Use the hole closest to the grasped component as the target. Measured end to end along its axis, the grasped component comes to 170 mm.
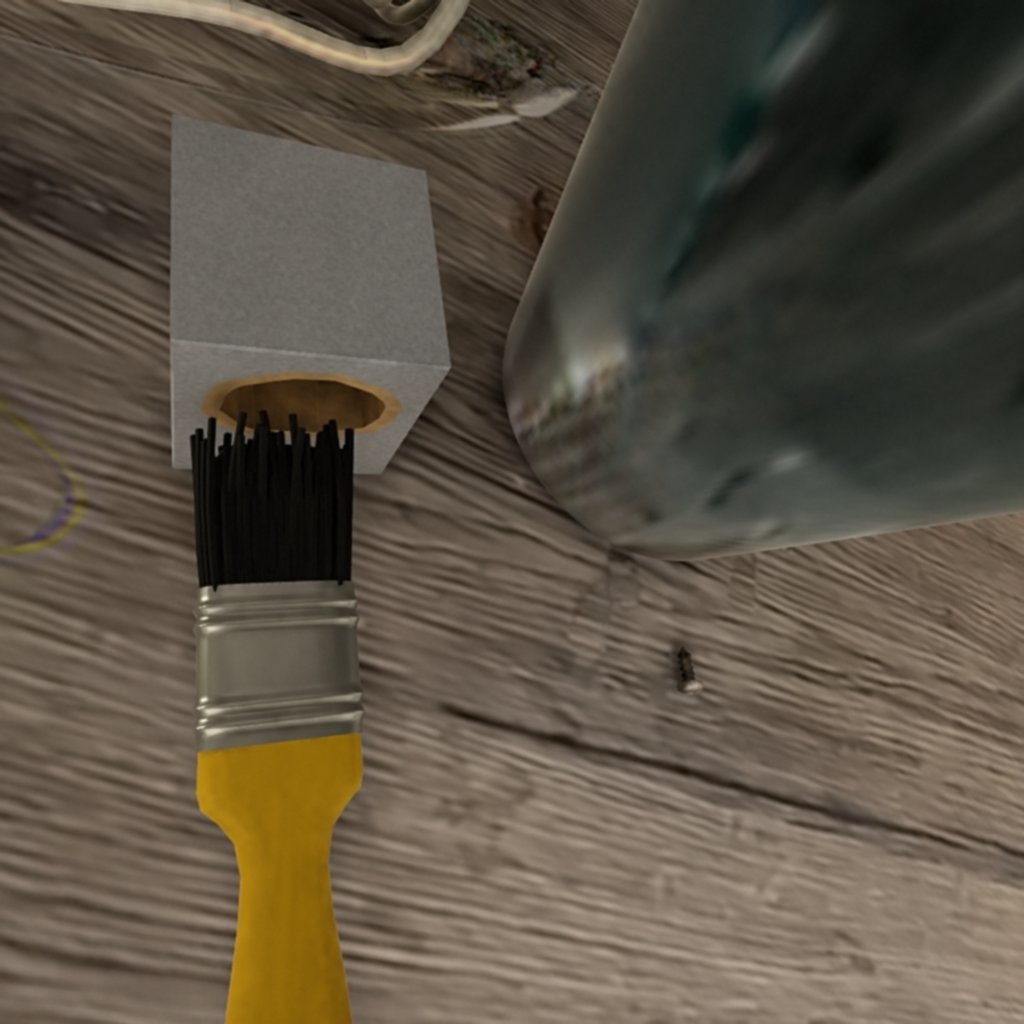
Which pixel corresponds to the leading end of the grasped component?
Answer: (274, 428)

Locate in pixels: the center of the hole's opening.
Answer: (305, 407)

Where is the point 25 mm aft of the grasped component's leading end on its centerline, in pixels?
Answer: (277, 555)

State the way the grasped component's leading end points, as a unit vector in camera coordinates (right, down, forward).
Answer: [-0.13, -0.94, 0.30]

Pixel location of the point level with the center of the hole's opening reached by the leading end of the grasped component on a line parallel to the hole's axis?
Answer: (273, 398)

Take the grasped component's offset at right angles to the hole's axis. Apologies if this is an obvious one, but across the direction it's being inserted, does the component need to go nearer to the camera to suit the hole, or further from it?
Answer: further

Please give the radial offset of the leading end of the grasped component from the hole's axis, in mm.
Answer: 7.0
